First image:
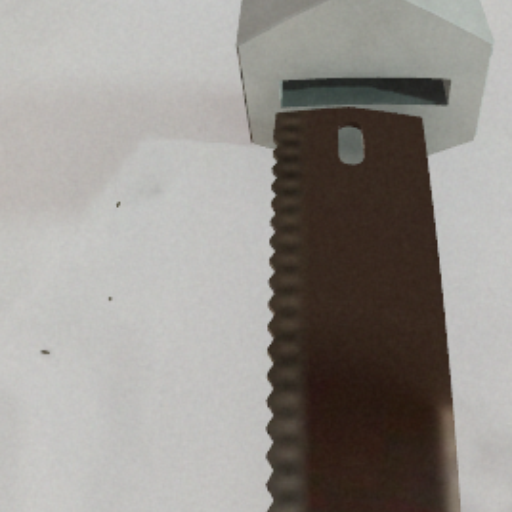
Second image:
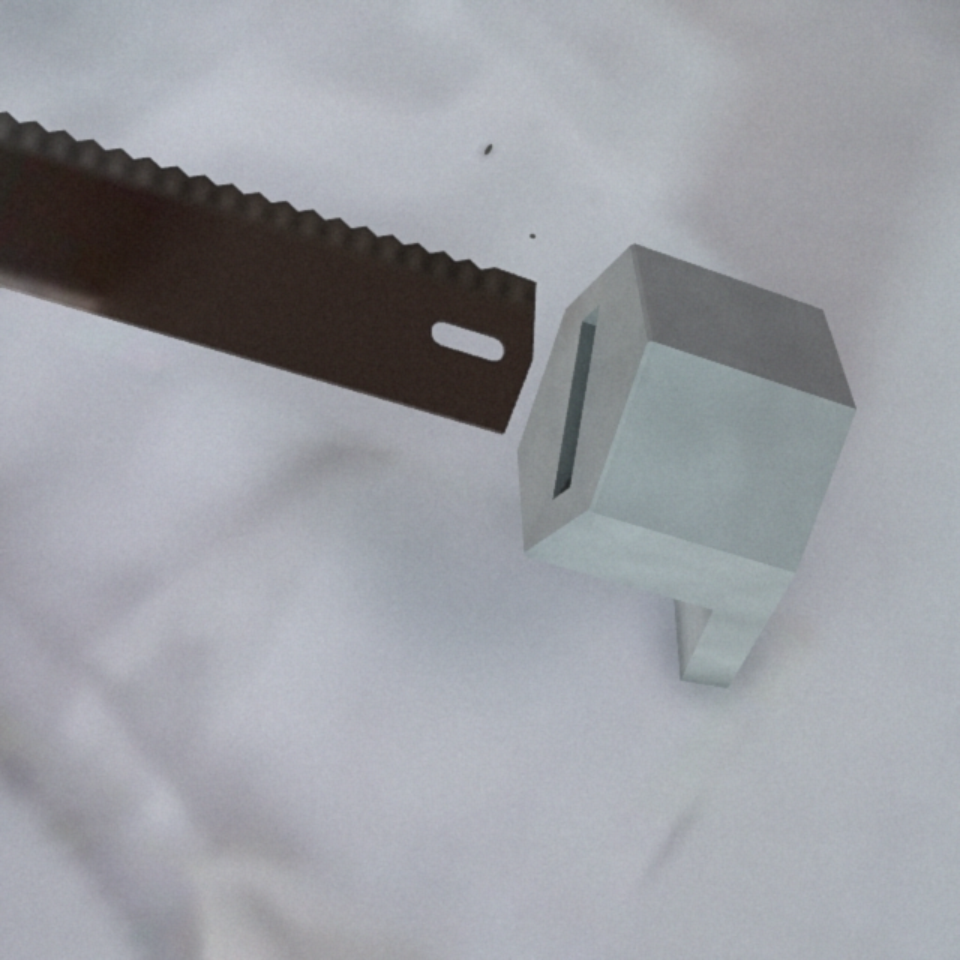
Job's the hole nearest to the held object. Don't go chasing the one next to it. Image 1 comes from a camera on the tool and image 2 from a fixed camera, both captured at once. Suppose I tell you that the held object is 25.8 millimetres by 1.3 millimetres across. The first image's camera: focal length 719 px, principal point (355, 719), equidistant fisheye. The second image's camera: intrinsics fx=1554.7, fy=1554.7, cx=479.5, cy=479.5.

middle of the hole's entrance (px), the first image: (365, 91)
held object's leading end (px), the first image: (349, 109)
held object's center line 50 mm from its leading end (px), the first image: (358, 321)
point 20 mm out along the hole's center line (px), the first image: (370, 152)
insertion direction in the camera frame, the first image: [-0.04, -1.00, 0.08]
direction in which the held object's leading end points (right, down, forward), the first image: [-0.03, -1.00, 0.03]
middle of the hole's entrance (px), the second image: (576, 401)
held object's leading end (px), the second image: (531, 361)
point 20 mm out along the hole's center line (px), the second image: (457, 363)
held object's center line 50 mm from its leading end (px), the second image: (216, 264)
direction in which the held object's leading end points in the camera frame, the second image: [0.94, 0.27, 0.22]
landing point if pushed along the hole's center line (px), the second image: (584, 378)
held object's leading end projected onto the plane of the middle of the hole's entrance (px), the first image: (347, 83)
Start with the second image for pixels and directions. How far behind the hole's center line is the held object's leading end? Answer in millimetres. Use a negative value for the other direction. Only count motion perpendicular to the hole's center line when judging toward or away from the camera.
-0.4
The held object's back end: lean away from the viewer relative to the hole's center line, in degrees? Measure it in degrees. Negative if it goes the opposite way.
+3
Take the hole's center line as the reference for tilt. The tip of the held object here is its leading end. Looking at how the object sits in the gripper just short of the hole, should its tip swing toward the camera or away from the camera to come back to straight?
Its tip should swing 3° away from the camera.
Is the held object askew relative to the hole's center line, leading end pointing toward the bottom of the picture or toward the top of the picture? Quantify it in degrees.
up, 1°
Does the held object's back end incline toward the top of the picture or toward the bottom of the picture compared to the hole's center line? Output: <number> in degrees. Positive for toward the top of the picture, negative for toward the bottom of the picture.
-1
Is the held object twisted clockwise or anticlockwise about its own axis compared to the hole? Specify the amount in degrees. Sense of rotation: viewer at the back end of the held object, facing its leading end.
clockwise, 4°
